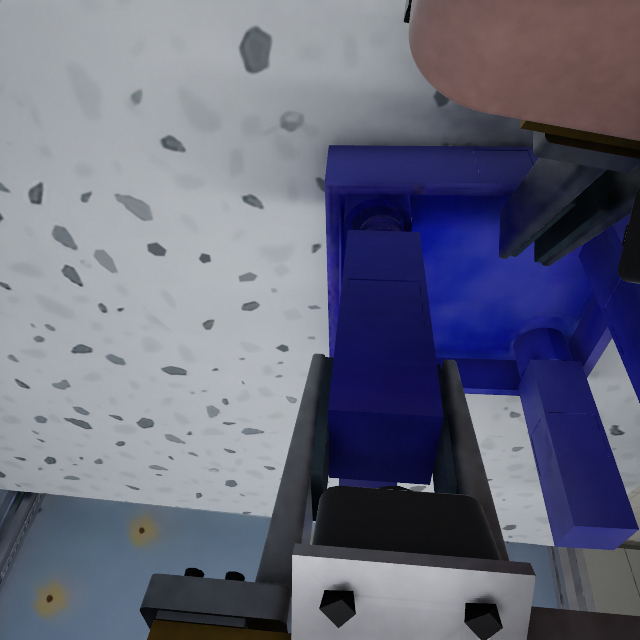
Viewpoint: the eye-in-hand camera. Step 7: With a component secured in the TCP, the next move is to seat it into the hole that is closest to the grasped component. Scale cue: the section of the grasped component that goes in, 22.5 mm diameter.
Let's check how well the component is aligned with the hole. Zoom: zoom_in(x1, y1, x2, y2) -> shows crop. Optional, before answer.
zoom_in(210, 120, 480, 390)
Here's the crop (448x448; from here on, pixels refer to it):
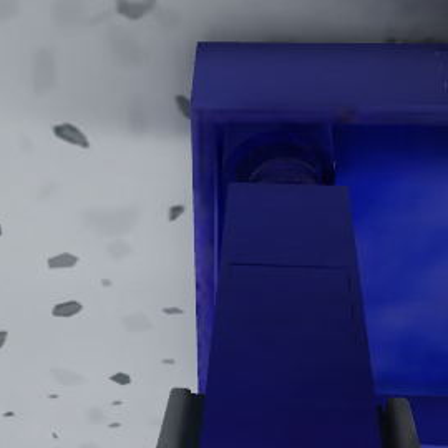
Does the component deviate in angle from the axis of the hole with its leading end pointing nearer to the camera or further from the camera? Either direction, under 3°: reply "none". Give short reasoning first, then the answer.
Leading end at (284, 188)
50 mm back along its center line: (284, 289)
If it were straight, that would be at (286, 317)
The difference has a component of 25.6 px nearer to the camera
At about 2.87 px/mm, that's 25.6 / 2.87 = 8.9 mm
Its tail end leans asin(8.9 / 50) = 10° that way, so its leading end points further from the camera
So: further
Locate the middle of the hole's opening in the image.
(278, 178)
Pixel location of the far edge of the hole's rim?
(278, 212)
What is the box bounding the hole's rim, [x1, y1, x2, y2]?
[234, 142, 322, 212]
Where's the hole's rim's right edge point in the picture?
(322, 177)
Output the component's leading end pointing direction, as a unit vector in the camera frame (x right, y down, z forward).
[0.09, -0.61, 0.79]
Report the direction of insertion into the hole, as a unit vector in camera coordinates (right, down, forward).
[0.07, -0.74, 0.67]
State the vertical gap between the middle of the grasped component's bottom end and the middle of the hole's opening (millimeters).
4.8
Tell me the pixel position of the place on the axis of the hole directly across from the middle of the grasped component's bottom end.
(278, 189)
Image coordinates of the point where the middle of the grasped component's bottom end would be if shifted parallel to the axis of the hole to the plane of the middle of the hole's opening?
(284, 178)
